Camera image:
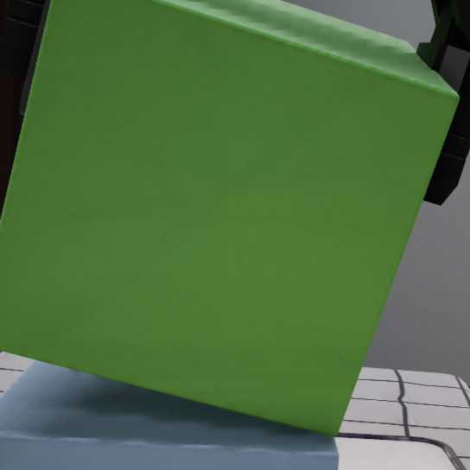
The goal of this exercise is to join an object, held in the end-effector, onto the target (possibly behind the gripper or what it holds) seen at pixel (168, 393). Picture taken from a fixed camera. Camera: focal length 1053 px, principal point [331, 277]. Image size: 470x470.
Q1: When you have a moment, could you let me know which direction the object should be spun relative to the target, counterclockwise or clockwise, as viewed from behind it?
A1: Clockwise
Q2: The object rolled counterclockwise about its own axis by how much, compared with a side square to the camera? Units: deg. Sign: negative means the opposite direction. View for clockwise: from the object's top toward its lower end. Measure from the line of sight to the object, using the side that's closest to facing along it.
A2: 2
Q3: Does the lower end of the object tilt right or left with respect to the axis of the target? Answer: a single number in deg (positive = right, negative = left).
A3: -12
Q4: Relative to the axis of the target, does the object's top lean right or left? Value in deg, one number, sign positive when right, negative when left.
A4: 12
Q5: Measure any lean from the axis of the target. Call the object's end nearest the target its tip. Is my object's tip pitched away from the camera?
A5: Yes.
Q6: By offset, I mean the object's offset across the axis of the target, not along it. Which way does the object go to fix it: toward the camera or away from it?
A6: Toward the camera, 4 mm.
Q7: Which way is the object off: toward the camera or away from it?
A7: Away from the camera, 4 mm.
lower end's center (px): [173, 323]
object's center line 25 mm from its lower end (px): [203, 220]
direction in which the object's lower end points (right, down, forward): [-0.31, 0.90, 0.31]
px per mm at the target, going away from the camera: 1.1
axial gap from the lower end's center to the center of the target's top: 15 mm
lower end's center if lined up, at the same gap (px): [172, 326]
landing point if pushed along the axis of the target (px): [169, 390]
